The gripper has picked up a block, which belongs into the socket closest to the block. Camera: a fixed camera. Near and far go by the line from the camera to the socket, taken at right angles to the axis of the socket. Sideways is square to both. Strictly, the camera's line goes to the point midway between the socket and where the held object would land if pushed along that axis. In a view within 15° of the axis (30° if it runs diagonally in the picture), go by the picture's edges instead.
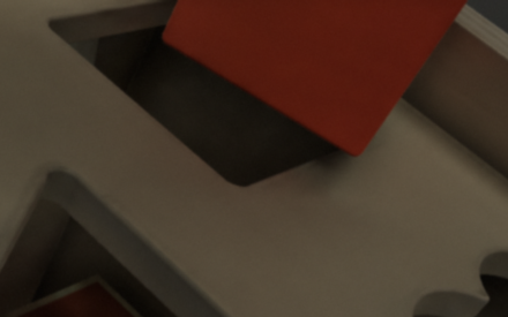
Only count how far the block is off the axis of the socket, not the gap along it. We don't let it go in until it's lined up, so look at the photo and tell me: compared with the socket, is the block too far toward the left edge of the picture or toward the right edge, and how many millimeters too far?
Toward the right edge, 7.3 mm
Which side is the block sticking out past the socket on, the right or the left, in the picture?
right
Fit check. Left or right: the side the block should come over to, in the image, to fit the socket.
Left
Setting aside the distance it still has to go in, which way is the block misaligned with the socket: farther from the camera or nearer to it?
Farther
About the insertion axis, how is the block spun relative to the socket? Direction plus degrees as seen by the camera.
CCW 18°
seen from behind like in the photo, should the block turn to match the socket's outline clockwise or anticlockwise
clockwise
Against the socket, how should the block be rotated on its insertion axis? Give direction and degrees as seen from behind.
Clockwise 18°
